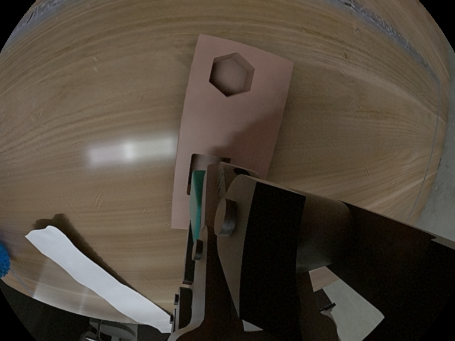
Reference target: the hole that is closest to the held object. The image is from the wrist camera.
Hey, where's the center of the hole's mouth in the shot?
[211, 177]

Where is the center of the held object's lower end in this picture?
[215, 190]

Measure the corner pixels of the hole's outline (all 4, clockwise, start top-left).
[191, 153], [238, 159], [229, 198], [186, 194]

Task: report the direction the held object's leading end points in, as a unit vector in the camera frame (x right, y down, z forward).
[-0.24, -0.55, 0.80]

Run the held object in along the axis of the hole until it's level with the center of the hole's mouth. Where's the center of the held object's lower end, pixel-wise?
[211, 177]

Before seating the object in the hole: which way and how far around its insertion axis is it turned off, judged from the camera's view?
counterclockwise 3°

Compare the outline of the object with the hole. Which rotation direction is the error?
Counterclockwise

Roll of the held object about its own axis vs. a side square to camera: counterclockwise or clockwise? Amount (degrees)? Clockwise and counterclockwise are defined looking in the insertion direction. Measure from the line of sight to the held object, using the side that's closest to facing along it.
21° clockwise

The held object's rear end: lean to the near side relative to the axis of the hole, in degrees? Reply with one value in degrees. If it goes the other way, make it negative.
-12

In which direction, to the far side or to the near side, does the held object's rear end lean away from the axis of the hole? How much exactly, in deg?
12° to the far side
